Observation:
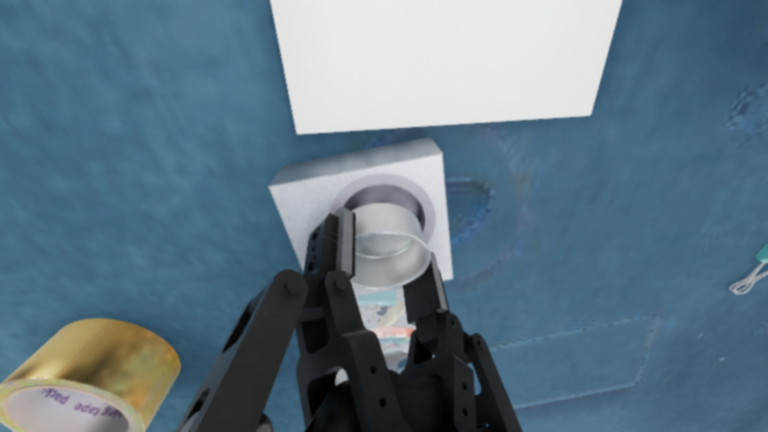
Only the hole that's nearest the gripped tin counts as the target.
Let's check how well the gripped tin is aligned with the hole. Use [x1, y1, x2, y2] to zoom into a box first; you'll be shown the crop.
[300, 150, 480, 330]
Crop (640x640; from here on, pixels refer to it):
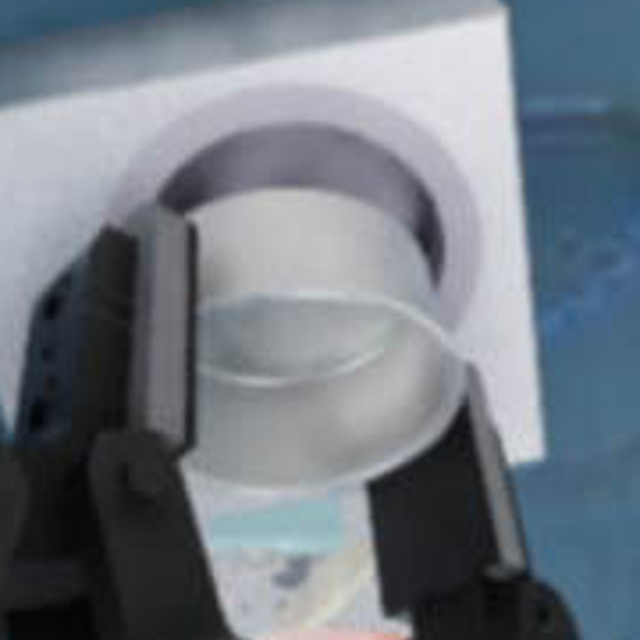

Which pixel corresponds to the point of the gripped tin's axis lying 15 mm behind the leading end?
[285, 369]

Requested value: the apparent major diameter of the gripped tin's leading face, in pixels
300

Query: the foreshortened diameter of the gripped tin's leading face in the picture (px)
194

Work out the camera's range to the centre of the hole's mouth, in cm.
17.1 cm

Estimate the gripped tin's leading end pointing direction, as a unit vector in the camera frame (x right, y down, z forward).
[-0.08, -0.72, 0.69]

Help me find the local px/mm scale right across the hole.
6.1

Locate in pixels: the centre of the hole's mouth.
[292, 263]

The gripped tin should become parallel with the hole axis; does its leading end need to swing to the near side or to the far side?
far side

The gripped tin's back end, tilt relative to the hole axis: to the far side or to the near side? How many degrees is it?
18° to the far side

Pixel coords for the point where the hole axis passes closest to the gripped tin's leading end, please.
[295, 286]

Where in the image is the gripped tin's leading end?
[279, 292]

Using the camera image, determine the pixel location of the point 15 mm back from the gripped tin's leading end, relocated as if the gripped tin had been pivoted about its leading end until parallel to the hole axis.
[282, 347]

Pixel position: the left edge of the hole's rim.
[140, 275]

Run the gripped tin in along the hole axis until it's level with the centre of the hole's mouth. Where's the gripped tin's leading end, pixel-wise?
[277, 268]

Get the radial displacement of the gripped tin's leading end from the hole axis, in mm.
2.7
